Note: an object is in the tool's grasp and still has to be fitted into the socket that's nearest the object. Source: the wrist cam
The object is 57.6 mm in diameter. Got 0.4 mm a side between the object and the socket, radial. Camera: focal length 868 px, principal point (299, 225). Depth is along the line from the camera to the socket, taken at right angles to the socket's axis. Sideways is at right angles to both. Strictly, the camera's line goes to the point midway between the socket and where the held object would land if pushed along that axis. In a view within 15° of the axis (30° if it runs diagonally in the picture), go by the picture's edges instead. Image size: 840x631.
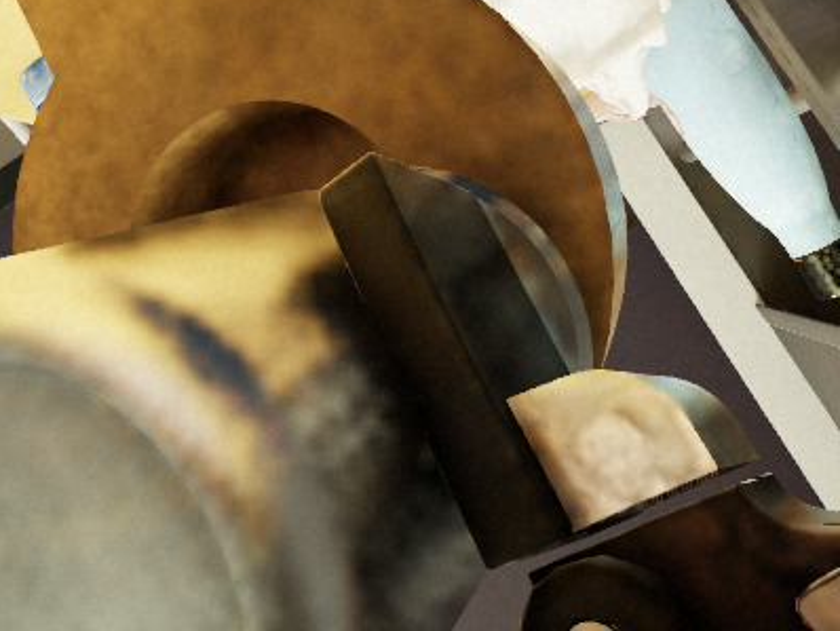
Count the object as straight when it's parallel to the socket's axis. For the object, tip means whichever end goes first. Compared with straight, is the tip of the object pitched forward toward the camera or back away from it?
The tip is pitched forward toward the camera.
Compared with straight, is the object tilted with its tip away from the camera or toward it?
It's tilted with its tip toward the camera.
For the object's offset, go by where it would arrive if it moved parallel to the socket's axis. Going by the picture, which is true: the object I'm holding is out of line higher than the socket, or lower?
lower
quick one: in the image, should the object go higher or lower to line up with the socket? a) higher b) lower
a
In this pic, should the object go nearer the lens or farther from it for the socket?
Farther
